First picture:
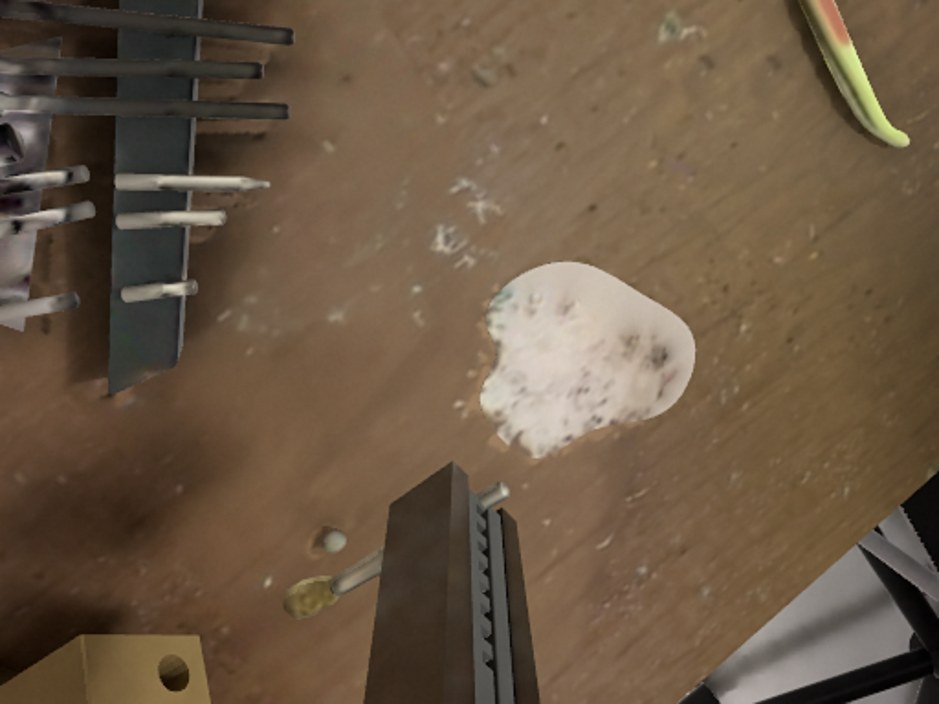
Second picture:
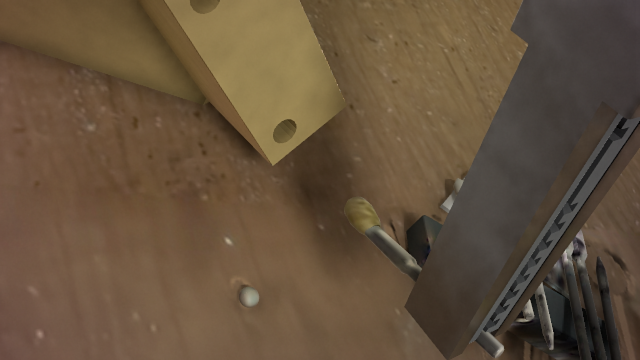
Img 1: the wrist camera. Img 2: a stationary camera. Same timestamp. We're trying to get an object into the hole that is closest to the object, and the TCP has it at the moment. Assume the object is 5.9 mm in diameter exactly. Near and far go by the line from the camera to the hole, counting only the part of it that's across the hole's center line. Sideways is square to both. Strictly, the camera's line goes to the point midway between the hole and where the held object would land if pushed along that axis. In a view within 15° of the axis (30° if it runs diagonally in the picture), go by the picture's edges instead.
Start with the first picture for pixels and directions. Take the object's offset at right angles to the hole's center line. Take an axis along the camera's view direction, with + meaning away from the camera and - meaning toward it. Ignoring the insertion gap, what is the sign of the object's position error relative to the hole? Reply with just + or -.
+
